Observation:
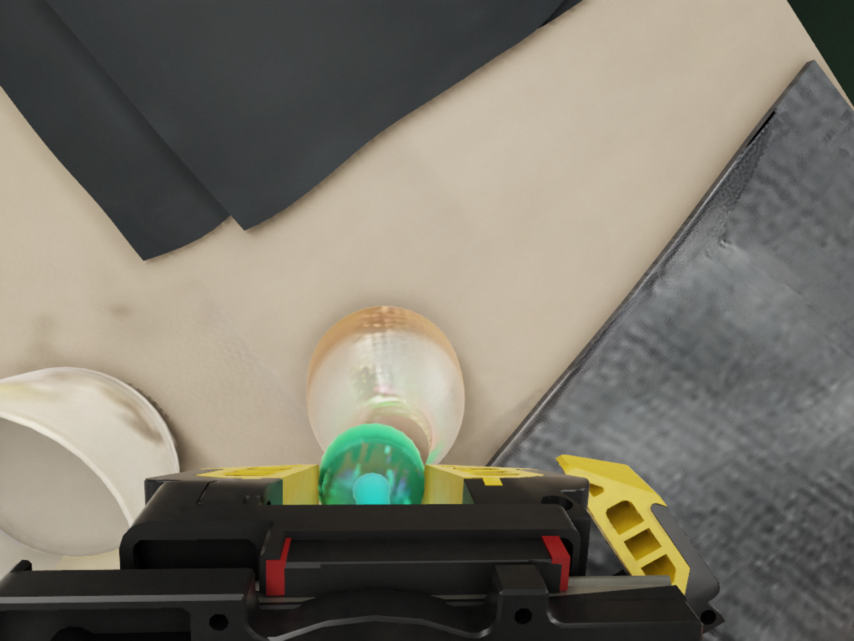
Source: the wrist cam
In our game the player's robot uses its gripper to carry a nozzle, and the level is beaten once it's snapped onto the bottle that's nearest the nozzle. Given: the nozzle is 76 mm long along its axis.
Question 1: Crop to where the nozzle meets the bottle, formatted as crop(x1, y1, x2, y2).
crop(280, 310, 510, 540)
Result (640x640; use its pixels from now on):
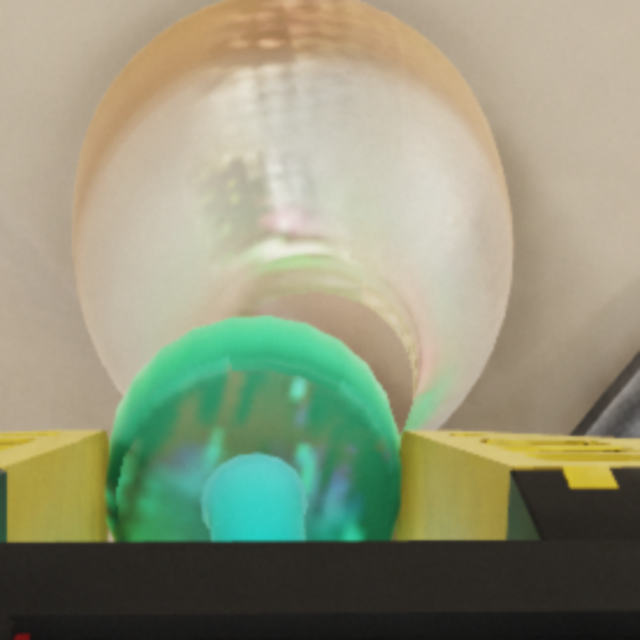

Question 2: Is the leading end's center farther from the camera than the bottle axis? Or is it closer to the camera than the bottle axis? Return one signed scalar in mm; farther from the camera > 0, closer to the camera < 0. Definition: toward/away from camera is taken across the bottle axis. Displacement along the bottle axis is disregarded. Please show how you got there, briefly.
Leading end at (254, 450), bottle at (312, 390)
Gap along the axis ≈ 10.7 mm
Pushed straight on, it lands at (252, 411)
Its miss has a component of 13.5 px farther from the camera
Scale that way ≈ 8.02 px/mm
Offset = 13.5 / 8.02 = 1.7 mm
Answer: 1.7

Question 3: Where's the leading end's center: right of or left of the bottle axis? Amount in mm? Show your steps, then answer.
Leading end at (254, 450), bottle at (312, 390)
Gap along the axis ≈ 10.7 mm
Pushed straight on, it lands at (252, 411)
Its miss has a component of 61.6 px left
Scale that way ≈ 8.57 px/mm
Offset = 61.6 / 8.57 = 7.2 mm
Answer: left, 7.2 mm
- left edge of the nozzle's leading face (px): (109, 465)
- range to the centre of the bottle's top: 20.8 cm
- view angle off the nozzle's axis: 24°
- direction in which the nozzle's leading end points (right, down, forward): [-0.09, -0.19, 0.98]
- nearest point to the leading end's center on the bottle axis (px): (317, 428)
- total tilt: 1°
